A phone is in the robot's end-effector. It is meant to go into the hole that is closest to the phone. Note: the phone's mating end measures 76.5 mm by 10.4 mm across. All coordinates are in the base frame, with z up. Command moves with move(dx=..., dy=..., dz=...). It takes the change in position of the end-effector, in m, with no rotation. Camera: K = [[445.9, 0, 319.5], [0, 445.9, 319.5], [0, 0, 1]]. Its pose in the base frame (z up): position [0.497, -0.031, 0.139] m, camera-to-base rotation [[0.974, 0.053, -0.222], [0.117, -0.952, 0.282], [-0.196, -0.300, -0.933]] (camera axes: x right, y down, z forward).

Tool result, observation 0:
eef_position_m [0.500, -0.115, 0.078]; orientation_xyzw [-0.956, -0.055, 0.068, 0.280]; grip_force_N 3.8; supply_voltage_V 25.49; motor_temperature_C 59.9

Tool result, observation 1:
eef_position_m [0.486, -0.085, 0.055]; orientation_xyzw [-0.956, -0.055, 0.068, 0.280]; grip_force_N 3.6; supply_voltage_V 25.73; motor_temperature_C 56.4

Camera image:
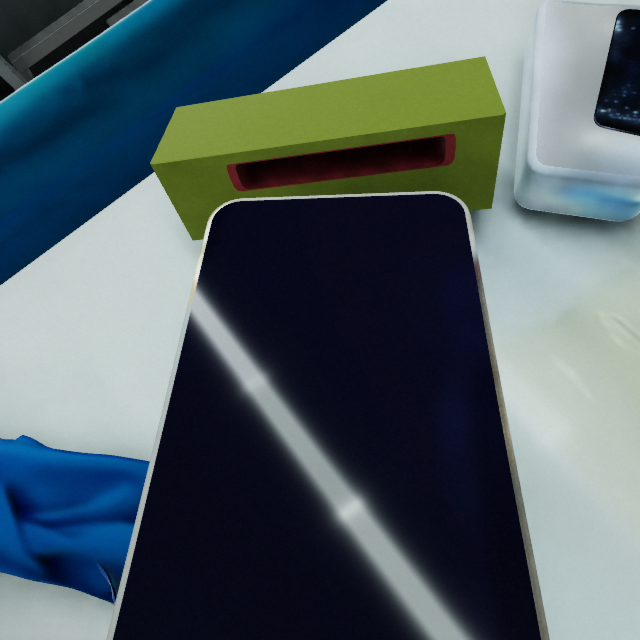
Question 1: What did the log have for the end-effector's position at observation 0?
[0.500, -0.115, 0.078]

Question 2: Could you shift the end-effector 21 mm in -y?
move(dx=0.000, dy=-0.021, dz=0.000)

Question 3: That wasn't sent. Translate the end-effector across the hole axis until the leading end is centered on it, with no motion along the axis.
move(dx=-0.002, dy=-0.003, dz=-0.009)
